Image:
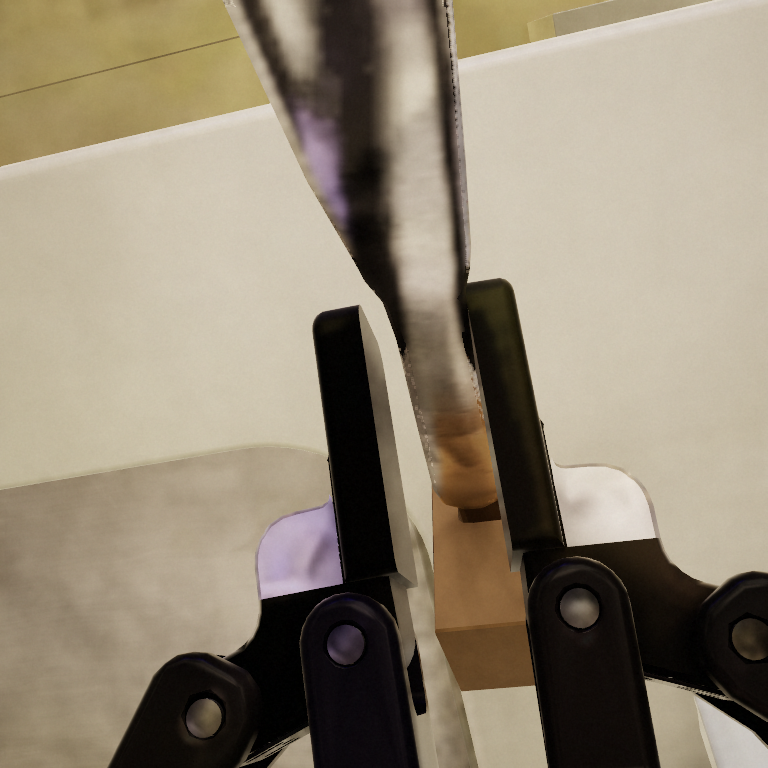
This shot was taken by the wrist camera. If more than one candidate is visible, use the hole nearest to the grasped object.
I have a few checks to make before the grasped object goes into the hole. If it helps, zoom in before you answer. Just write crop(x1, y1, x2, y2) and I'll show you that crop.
crop(320, 290, 640, 610)
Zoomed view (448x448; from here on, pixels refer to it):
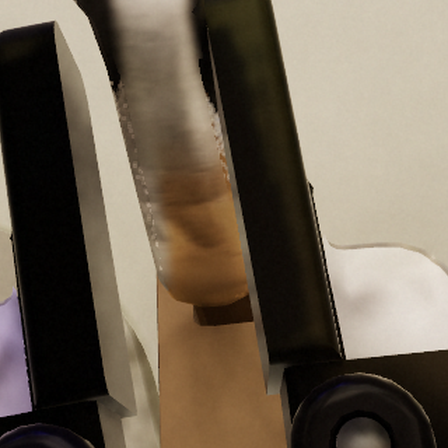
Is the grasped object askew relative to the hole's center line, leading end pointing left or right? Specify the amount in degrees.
Left, 1 degree
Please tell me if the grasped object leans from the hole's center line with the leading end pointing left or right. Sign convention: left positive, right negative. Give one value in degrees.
1
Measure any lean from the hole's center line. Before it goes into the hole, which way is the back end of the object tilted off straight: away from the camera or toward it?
The back end is tilted 19° toward the camera.
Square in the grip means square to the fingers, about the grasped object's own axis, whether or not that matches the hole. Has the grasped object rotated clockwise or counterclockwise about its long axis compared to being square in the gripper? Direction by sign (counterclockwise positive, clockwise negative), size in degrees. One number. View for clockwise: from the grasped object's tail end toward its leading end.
-3
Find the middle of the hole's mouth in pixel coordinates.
(241, 307)
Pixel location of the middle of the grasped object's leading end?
(214, 298)
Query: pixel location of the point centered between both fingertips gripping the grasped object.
(150, 44)
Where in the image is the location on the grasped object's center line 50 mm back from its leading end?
(191, 206)
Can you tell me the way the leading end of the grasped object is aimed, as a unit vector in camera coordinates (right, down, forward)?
[0.15, 0.37, 0.92]
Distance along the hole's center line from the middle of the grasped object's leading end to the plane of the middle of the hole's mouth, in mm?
4 mm
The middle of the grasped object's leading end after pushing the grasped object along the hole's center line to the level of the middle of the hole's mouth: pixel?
(218, 311)
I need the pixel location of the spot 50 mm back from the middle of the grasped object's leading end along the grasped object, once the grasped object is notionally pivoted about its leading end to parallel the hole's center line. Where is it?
(156, 112)
